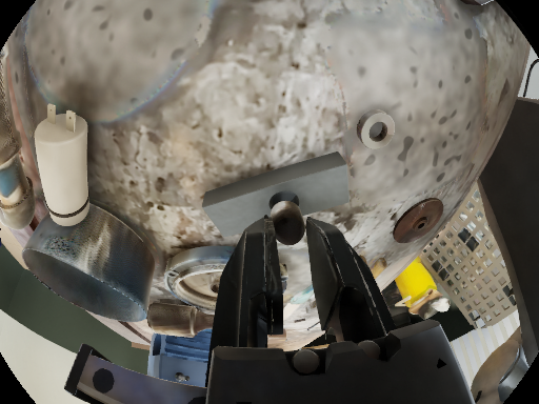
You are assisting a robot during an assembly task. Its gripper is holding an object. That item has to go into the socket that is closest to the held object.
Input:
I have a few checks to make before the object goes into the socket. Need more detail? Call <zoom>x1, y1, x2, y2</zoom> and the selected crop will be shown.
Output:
<zoom>220, 160, 330, 270</zoom>
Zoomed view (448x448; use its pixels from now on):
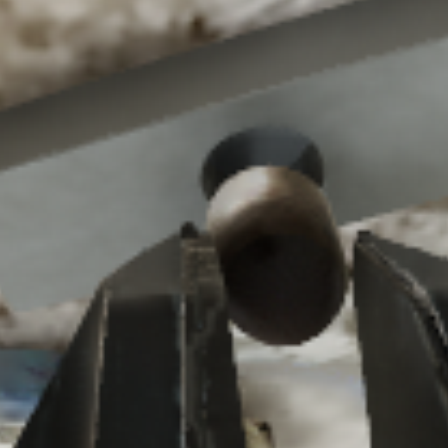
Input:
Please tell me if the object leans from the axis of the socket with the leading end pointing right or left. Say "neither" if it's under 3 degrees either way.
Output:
neither
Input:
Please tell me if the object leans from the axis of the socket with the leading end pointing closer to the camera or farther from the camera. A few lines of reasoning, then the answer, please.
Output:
Leading end at (269, 226)
10 mm back along its center line: (276, 263)
If it were straight, that would be at (280, 283)
The difference has a component of 17.4 px closer to the camera
At about 5.29 px/mm, that's 17.4 / 5.29 = 3.3 mm
Its tail end leans asin(3.3 / 10) = 19° that way, so its leading end points farther from the camera
Answer: farther
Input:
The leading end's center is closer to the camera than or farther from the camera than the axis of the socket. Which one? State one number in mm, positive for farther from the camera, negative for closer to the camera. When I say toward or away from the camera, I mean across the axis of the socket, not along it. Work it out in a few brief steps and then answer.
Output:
Leading end at (269, 226), socket at (263, 177)
Gap along the axis ≈ 9.2 mm
Pushed straight in, it lands at (260, 179)
Its miss has a component of 0.7 px farther from the camera
Scale that way ≈ 5.25 px/mm
Offset = 0.7 / 5.25 = 0.1 mm
Answer: 0.1
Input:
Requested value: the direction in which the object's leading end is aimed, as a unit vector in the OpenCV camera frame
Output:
[-0.01, -0.39, 0.92]
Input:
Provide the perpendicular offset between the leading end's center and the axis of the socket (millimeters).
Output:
0.5
